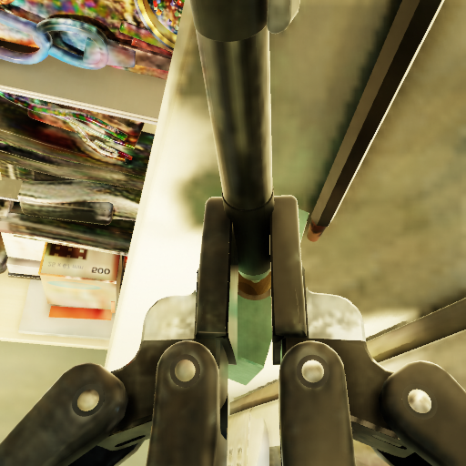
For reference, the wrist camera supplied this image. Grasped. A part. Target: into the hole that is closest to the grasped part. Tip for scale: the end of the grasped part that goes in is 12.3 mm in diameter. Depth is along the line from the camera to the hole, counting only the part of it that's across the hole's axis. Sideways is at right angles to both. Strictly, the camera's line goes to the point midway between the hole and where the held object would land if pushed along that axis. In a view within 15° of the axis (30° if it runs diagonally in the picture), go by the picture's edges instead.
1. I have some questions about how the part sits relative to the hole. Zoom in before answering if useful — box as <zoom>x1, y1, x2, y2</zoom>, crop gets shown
<zoom>190, 220, 340, 370</zoom>
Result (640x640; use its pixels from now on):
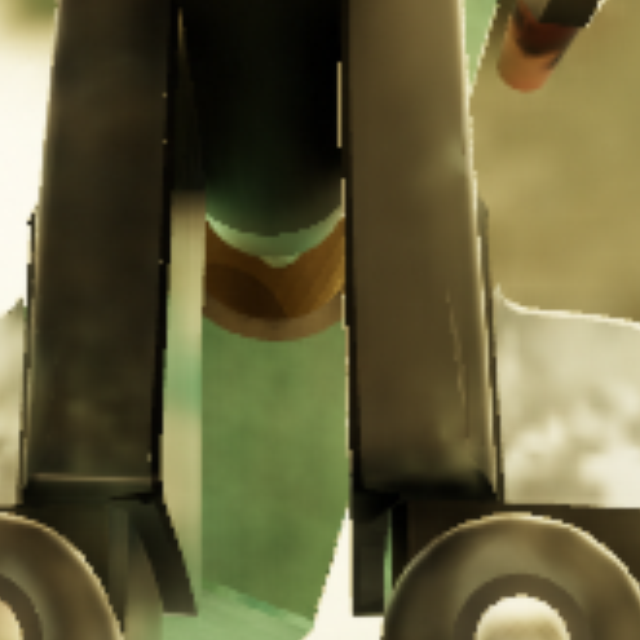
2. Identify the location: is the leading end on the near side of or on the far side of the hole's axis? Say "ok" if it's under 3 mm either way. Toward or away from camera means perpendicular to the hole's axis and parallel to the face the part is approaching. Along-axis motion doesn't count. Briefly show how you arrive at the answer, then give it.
Leading end at (279, 253), hole at (266, 236)
Gap along the axis ≈ 2.7 mm
Pushed straight in, it lands at (271, 267)
Its miss has a component of 24.5 px to the near side
Scale that way ≈ 11.92 px/mm
Offset = 24.5 / 11.92 = 2.1 mm
=> ok
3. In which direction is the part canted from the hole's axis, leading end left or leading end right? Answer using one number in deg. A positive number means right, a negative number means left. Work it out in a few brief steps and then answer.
Leading end at (279, 253)
20 mm back along its center line: (266, 107)
If it were straight, that would be at (347, 129)
The difference has a component of 82.5 px left
At about 15.49 px/mm, that's 82.5 / 15.49 = 5.3 mm
Its rear end leans asin(5.3 / 20) = 15° that way, so its leading end points right
=> +15
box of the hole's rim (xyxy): [179, 156, 353, 320]
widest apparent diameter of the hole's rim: 179 px
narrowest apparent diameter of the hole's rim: 158 px
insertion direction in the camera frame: [-0.18, 0.49, 0.86]
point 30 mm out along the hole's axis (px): (370, 40)
